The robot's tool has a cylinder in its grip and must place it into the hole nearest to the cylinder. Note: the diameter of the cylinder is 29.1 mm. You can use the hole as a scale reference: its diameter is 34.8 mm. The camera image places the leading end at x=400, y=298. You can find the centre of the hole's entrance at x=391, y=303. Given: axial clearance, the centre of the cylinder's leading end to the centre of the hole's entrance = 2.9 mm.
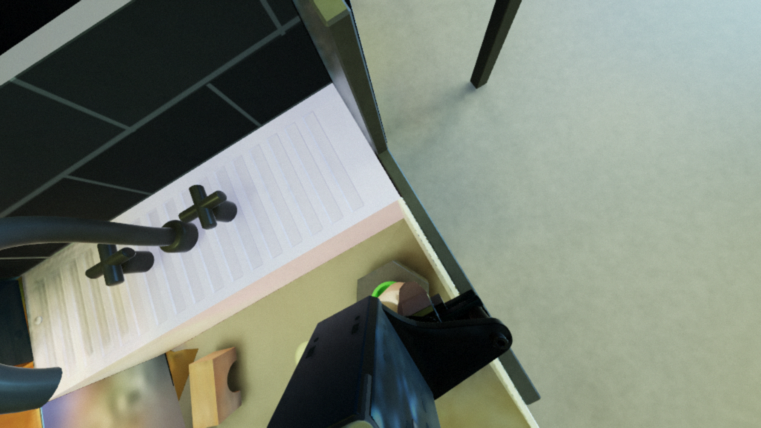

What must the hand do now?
Shift the cylinder 8.4 mm left and 5.5 mm toward the bottom of the picture. Then push it straight in.

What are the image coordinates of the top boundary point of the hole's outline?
x=391, y=284

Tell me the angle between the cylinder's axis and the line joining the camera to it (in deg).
11°

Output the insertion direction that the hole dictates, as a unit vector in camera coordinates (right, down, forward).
[0.16, 0.16, 0.97]

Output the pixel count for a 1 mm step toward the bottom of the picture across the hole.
1.1

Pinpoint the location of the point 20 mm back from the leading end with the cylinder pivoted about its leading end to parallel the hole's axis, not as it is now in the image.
x=398, y=303

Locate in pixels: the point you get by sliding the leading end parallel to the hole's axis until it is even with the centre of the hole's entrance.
x=400, y=297
